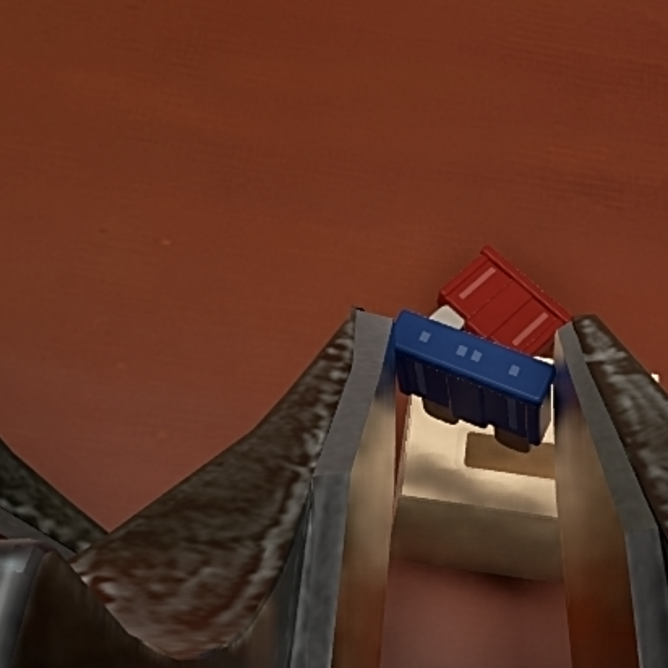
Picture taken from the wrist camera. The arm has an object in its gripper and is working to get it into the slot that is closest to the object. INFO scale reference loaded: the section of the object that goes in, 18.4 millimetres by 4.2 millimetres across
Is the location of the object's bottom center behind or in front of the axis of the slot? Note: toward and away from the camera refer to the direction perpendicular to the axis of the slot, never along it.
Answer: in front
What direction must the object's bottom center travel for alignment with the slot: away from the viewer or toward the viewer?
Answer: away
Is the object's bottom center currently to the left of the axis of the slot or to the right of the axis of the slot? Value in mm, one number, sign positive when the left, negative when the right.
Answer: 8
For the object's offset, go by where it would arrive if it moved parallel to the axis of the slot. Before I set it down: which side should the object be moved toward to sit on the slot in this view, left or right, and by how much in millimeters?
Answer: Right, 8 millimeters
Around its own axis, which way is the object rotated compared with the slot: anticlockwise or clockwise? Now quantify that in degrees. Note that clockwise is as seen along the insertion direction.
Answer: 19° clockwise
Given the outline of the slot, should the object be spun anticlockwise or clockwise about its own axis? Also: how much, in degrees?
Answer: 19° anticlockwise
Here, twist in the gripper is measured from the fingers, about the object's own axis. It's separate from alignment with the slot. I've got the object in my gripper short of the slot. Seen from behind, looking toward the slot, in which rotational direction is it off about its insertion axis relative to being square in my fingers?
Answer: Clockwise
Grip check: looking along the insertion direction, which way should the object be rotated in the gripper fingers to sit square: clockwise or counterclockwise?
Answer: Counterclockwise
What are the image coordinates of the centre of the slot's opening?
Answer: (536, 458)
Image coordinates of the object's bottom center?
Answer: (477, 432)
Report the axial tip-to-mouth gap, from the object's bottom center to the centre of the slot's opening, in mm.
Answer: 16
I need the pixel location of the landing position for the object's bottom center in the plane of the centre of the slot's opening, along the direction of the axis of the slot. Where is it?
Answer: (462, 486)
